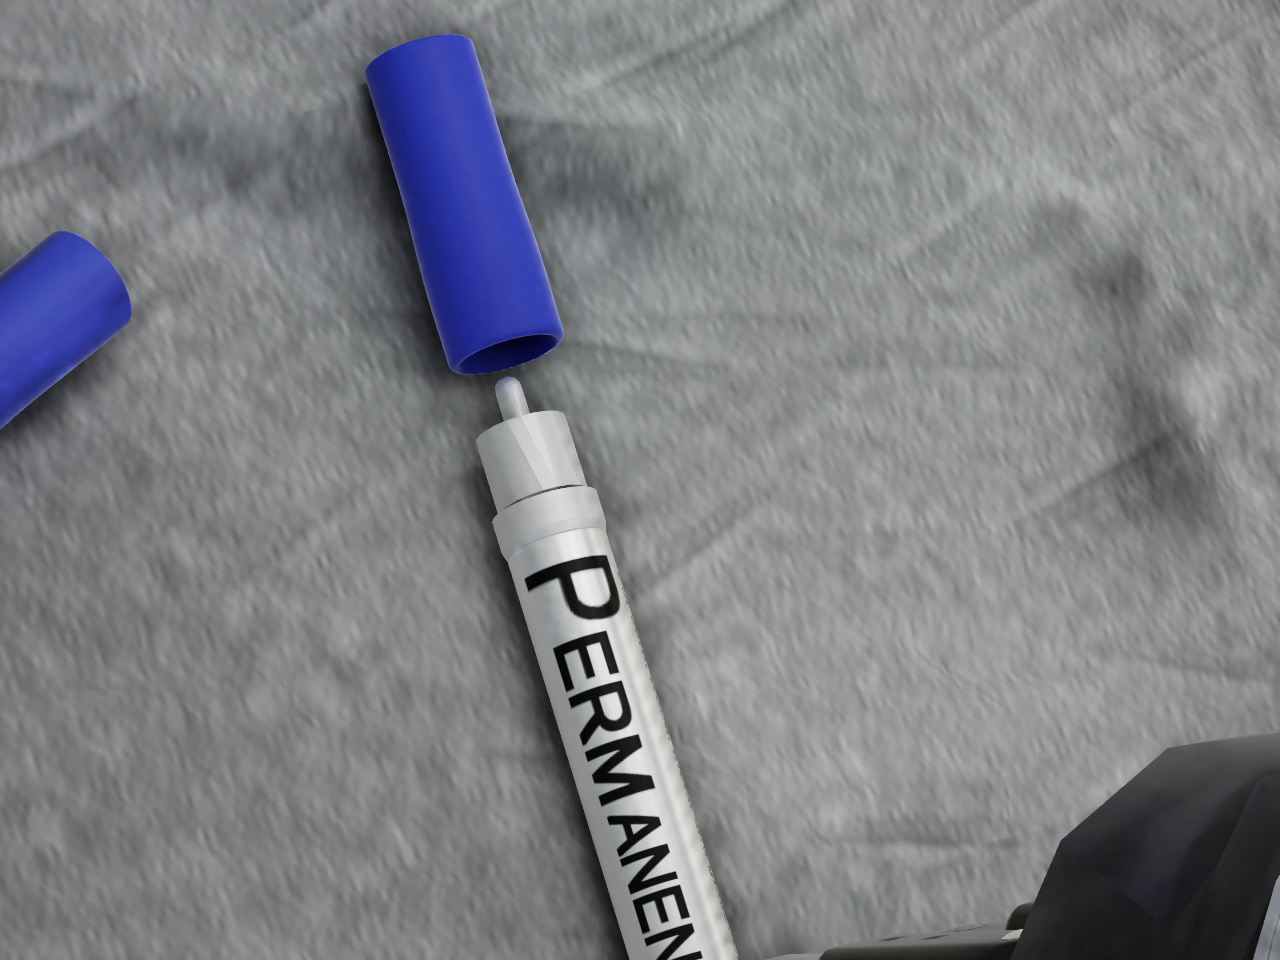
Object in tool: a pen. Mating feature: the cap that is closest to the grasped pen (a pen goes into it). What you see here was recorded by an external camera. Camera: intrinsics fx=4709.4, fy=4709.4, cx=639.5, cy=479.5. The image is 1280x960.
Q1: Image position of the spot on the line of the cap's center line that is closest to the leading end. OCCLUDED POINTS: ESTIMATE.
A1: (513, 373)
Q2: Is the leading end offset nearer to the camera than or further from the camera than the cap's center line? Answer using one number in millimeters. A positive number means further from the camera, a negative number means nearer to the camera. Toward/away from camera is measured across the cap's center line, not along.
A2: 0.9
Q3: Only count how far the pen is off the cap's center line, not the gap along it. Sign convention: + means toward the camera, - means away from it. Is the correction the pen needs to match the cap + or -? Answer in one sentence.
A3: The correction is +.
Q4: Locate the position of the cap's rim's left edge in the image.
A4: (458, 369)
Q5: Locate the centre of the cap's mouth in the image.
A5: (507, 354)
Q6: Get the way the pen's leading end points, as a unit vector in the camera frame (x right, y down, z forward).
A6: [-0.29, -0.92, 0.25]
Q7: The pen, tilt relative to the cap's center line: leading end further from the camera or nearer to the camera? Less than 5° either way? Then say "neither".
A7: neither
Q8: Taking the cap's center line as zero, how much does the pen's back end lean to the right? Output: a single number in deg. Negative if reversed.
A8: 0
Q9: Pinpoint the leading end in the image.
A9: (504, 377)
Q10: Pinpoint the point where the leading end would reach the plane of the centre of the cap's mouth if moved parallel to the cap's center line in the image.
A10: (499, 358)
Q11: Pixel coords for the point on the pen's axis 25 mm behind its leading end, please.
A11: (556, 544)
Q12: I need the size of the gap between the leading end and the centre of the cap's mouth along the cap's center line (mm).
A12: 2.8 mm
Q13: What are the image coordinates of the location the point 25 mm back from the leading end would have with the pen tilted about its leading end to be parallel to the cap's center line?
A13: (555, 545)
